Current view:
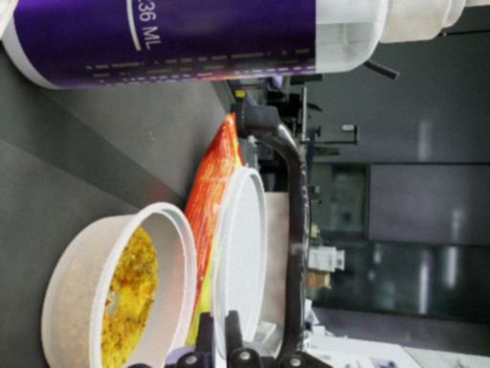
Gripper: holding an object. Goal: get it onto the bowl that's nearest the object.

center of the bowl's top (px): [161, 299]
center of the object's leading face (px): [240, 257]
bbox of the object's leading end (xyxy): [209, 166, 258, 360]
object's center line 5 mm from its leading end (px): [247, 257]
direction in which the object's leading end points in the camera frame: [-0.97, -0.02, 0.23]
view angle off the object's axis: 76 deg
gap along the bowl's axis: 41.7 mm
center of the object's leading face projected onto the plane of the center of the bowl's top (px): [182, 253]
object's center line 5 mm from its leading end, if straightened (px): [247, 257]
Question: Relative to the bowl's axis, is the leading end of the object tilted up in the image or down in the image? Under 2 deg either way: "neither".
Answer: neither
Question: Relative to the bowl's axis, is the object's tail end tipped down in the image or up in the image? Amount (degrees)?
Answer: down, 1 deg
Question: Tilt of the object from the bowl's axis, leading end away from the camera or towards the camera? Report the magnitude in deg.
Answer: 0 deg
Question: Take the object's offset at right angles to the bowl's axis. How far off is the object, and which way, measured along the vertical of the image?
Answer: 30.0 mm toward the top
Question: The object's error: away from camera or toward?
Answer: Away from the camera.
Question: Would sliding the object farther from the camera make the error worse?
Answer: Yes
